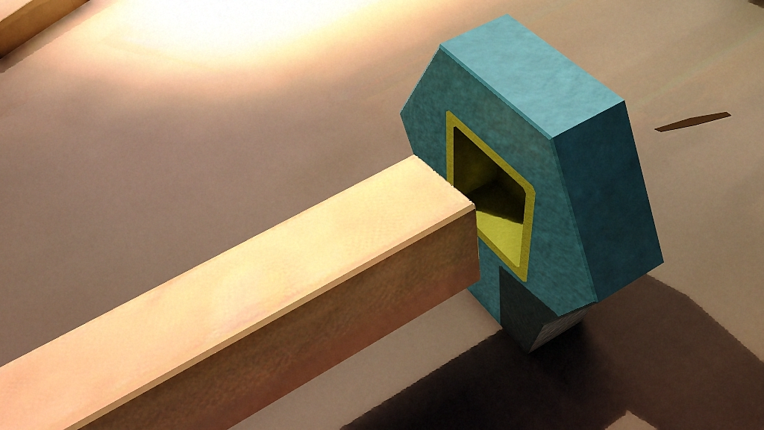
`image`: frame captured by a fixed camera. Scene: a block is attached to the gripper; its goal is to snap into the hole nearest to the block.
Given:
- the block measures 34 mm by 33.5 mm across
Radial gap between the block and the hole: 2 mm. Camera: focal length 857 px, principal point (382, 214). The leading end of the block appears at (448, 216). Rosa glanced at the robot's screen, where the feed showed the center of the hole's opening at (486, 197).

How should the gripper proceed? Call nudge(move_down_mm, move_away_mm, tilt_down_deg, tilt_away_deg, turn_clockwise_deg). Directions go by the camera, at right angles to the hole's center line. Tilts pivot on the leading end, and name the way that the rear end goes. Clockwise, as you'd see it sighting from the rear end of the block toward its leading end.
nudge(0.4, 0.1, -1, 0, 6)
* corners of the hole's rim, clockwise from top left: (453, 124), (526, 190), (519, 269), (453, 203)
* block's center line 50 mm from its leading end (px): (316, 289)
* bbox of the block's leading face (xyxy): [413, 151, 482, 281]
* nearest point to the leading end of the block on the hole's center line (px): (448, 217)
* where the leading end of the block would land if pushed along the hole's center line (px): (486, 196)
